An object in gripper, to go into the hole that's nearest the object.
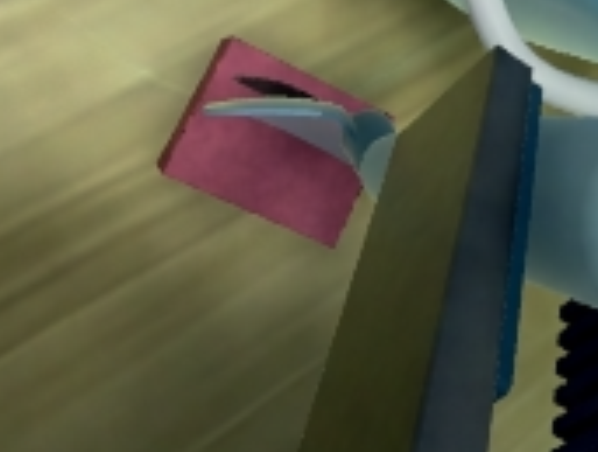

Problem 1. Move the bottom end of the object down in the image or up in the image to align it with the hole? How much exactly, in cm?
Up, 0.9 cm
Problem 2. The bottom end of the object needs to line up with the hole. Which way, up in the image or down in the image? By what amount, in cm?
Up, 0.9 cm
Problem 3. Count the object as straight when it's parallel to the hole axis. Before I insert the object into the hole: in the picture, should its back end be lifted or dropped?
Dropped
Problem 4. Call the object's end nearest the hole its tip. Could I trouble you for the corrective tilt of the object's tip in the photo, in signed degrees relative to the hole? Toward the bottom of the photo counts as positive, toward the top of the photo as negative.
-3.6°
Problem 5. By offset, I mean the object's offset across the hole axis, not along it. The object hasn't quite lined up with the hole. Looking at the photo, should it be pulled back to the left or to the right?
It should be pulled back to the right.
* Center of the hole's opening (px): x=298, y=99
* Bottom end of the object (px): x=292, y=132
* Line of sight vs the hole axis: 11.6°
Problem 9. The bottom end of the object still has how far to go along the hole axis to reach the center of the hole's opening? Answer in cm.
Unclear when looking along the axis: probably 1.3 to 4.5 cm. A side view would settle it.
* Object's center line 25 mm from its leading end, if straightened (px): x=309, y=139
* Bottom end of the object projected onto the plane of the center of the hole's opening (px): x=280, y=127
